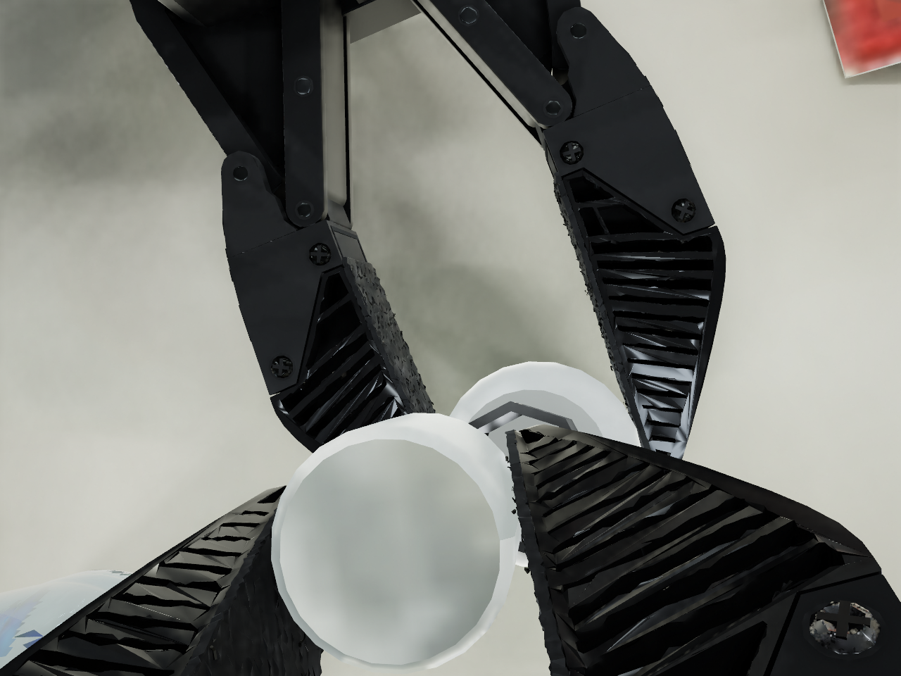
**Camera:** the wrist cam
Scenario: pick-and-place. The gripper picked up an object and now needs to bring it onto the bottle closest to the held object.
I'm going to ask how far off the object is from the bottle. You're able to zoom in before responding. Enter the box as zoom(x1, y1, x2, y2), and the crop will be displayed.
zoom(160, 196, 640, 676)
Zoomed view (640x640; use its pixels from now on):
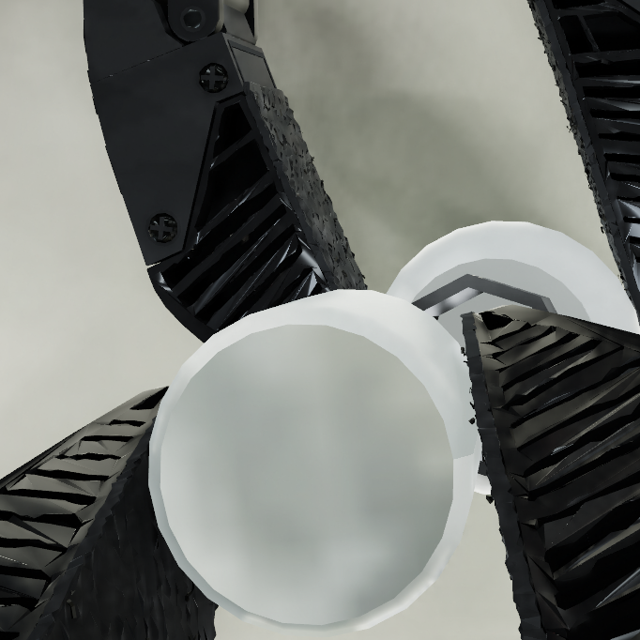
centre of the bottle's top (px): [475, 373]
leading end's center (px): [352, 420]
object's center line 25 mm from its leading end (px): [307, 470]
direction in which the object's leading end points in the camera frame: [0.12, 0.04, 0.99]
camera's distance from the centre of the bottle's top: 12.9 cm
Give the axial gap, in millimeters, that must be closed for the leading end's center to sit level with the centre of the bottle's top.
Can't tell exactly when looking along the axis: probably 2 to 15 mm. A look from the side would settle it.
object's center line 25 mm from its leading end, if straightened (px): [290, 449]
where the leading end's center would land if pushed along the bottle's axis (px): [369, 412]
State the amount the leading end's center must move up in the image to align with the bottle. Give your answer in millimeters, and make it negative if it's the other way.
4
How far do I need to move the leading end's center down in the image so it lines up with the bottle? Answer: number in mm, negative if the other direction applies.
-4
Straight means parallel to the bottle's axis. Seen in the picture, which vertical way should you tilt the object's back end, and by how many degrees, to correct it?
Up, 4°
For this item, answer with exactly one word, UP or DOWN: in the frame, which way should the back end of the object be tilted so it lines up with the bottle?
UP
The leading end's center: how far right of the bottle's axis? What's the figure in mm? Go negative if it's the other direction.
-12
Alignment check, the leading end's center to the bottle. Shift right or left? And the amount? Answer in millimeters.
right, 12 mm
